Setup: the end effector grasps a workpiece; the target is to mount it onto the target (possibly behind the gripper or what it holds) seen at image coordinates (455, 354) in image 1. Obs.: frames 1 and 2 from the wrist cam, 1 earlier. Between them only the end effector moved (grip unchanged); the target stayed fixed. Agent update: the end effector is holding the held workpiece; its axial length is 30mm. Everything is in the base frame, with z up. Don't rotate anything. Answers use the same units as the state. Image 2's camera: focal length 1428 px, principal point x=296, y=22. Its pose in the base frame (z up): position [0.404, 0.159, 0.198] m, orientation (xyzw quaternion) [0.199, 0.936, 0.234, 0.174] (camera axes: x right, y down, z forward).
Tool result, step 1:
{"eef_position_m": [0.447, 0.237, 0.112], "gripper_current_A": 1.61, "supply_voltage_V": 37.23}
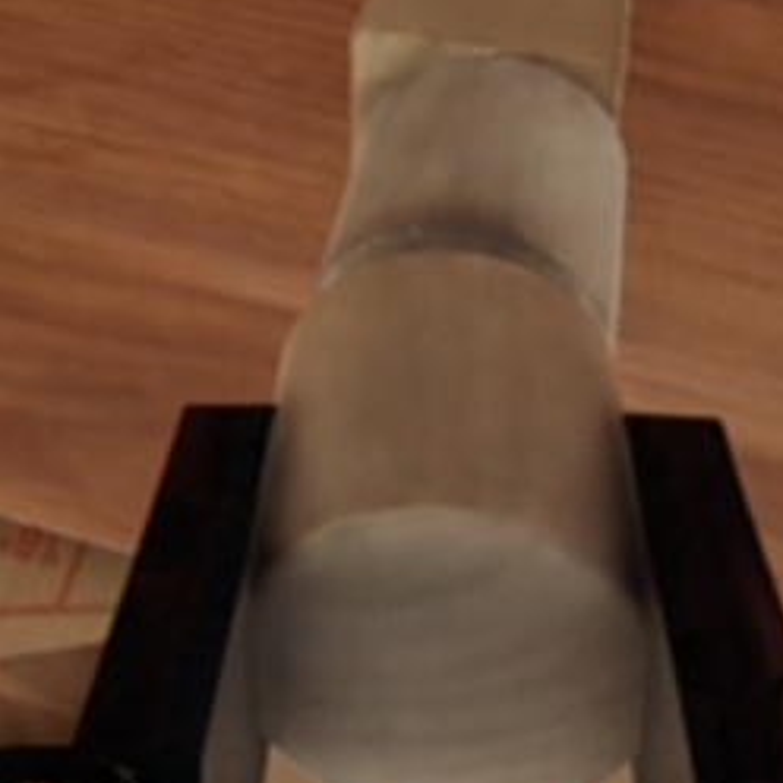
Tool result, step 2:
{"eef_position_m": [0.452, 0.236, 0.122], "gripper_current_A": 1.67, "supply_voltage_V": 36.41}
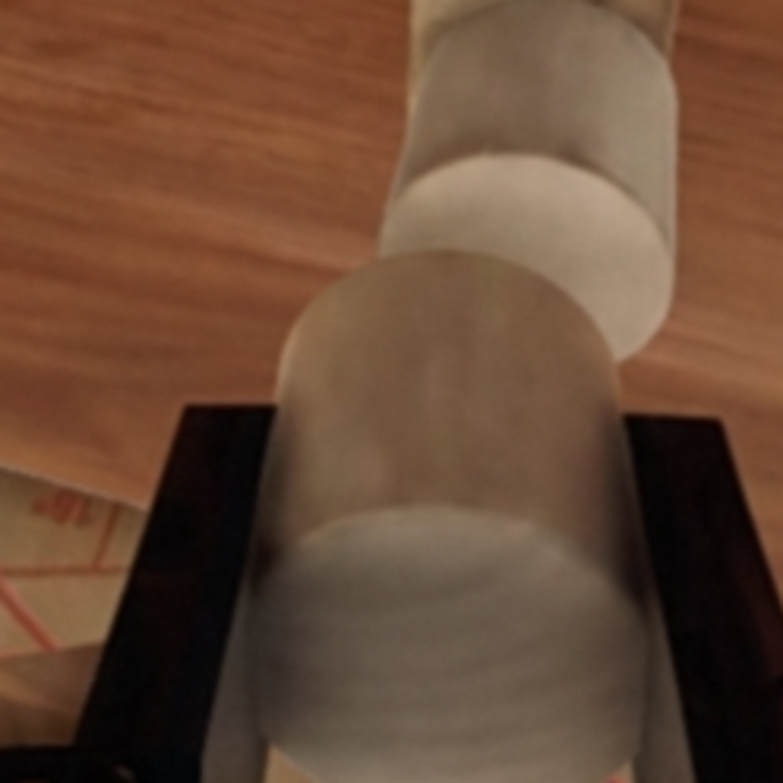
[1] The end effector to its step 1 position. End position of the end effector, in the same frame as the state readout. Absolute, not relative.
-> [0.447, 0.237, 0.112]
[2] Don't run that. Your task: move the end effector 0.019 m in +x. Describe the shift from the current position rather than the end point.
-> [0.019, 0.000, 0.000]
